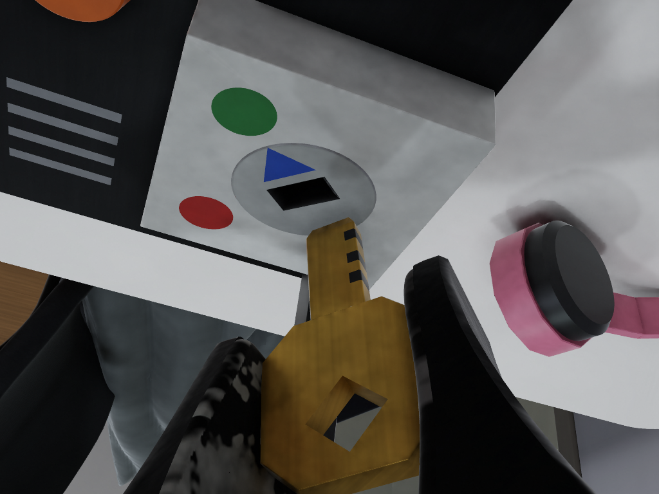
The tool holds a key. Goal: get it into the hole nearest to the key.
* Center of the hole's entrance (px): [303, 194]
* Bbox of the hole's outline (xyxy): [270, 179, 335, 208]
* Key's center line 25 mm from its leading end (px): [342, 323]
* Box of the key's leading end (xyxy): [308, 213, 356, 239]
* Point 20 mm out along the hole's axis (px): [289, 276]
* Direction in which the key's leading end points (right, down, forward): [-0.06, -0.67, 0.74]
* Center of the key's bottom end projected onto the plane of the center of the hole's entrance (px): [337, 189]
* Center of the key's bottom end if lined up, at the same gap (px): [296, 231]
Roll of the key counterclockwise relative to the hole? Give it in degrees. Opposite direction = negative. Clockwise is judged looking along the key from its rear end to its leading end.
-2
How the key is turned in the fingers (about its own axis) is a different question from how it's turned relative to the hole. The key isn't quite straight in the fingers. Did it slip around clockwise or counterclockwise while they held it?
It slipped around clockwise, 4 degrees.
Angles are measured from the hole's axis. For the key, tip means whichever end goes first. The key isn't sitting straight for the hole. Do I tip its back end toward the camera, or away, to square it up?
Away
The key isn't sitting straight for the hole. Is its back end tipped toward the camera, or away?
Toward
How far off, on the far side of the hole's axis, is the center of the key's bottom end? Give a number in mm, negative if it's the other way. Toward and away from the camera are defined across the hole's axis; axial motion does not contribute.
-3
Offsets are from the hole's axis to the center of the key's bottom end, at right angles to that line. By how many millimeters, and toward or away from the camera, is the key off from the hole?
3 mm toward the camera.
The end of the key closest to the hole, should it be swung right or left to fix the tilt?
It should be swung right.
